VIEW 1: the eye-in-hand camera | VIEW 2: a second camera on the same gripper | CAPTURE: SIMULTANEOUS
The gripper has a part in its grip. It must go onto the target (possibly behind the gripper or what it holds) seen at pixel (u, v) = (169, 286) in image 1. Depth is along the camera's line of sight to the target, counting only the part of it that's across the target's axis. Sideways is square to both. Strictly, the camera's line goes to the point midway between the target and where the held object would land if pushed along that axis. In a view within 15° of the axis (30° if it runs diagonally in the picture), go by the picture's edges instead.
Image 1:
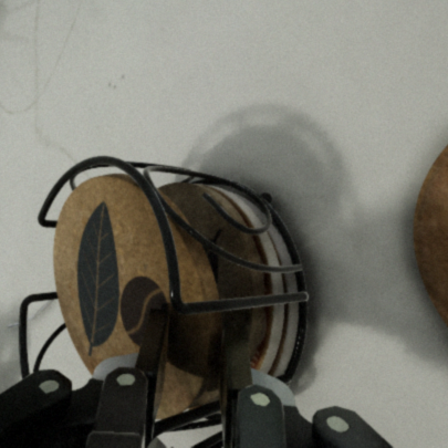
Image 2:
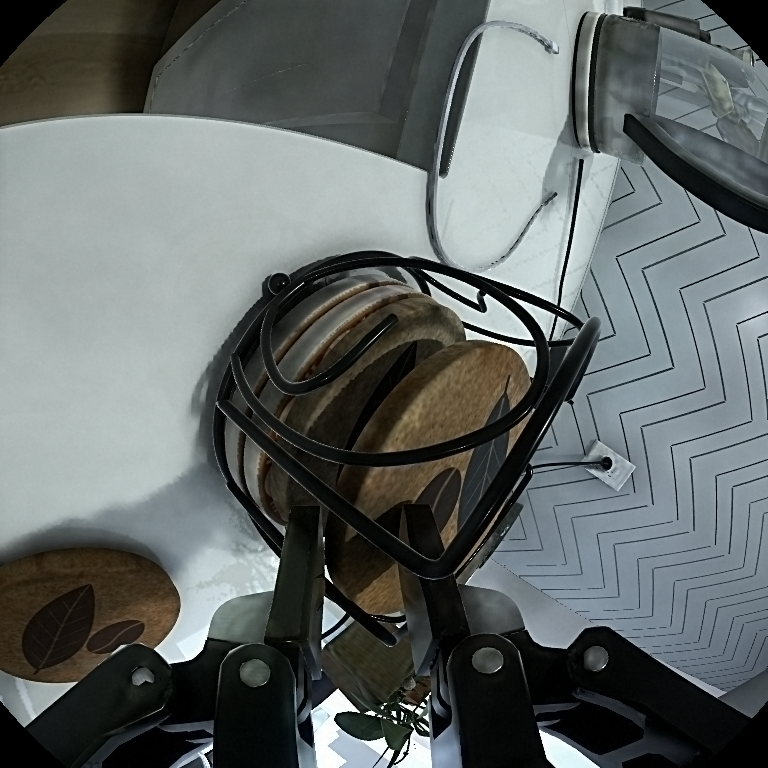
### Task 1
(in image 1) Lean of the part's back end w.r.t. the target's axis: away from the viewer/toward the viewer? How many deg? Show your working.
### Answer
Leading end at (130, 287)
10 mm back along its center line: (112, 295)
If it were straight, that would be at (111, 288)
The difference has a component of 0.4 px toward the viewer
At about 1.38 px/mm, that's 0.4 / 1.38 = 0.3 mm
Its back end leans asin(0.3 / 10) = 2° that way, so its leading end points away from the viewer
=> 2° toward
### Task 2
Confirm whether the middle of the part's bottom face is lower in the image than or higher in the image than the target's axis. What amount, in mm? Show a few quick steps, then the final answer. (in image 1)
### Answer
Leading end at (130, 287), target at (169, 286)
Gap along the axis ≈ 26.1 mm
Pushed straight on, it lands at (175, 285)
Its miss has a component of 1.3 px toward the top of the picture
Scale that way ≈ 2.26 px/mm
Offset = 1.3 / 2.26 = 0.6 mm
=> 0.6 mm higher
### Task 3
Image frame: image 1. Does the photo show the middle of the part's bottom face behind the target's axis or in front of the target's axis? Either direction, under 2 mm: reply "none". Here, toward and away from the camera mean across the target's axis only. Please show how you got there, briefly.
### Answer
Image 1: leading end at (130, 287), target at (169, 286)
Image 2: leading end at (444, 484), target at (393, 435)
Let g be the gap along the axis, d the offset away from image 1's camera, and s the offset downward in image 1
s ≈ -0.6 mm
In image 1 it looks 16.7 mm out along the axis: 0.75 g + 0.66 d = 16.7
In image 2 it looks 4.1 mm across the axis (down is positive): -0.9 d - 0.43 s = 4.1
Solving: g = 26.0 mm, d = -4.3 mm
=> In front
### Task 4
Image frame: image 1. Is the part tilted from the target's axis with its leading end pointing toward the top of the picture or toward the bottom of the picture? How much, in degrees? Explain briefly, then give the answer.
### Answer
Leading end at (130, 287)
10 mm back along its center line: (112, 295)
If it were straight, that would be at (111, 288)
The difference has a component of 7.3 px toward the bottom of the picture
At about 2.58 px/mm, that's 7.3 / 2.58 = 2.8 mm
Its back end leans asin(2.8 / 10) = 16° that way, so its leading end points toward the top of the picture
=> 16° up
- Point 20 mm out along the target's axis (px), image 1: (136, 288)
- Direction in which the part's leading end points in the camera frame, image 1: [0.69, -0.07, 0.72]
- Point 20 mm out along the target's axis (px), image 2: (437, 465)
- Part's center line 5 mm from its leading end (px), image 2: (456, 490)
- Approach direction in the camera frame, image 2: [-0.75, -0.47, 0.48]
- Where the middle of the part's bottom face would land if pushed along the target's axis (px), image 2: (386, 443)
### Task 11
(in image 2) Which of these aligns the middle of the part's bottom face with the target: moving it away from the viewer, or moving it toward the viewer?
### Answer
Away
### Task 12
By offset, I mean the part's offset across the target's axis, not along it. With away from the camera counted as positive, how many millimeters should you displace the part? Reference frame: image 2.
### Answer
1.3 mm
